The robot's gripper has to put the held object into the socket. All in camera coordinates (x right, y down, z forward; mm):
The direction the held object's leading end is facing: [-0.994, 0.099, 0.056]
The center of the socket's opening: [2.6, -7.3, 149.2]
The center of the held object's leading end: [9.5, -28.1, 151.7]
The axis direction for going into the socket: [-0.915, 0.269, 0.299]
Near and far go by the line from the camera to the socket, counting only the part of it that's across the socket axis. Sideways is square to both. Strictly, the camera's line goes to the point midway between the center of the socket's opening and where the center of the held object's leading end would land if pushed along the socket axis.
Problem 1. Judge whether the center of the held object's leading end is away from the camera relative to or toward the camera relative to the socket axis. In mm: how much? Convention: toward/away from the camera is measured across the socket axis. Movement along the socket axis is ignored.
Away, 7.9 mm
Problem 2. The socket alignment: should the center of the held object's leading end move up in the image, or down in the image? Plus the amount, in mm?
Down, 17.3 mm
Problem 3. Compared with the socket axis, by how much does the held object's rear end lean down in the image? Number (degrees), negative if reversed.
12.1
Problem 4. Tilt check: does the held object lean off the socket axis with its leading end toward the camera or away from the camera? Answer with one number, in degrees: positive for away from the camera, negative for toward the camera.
-13.0
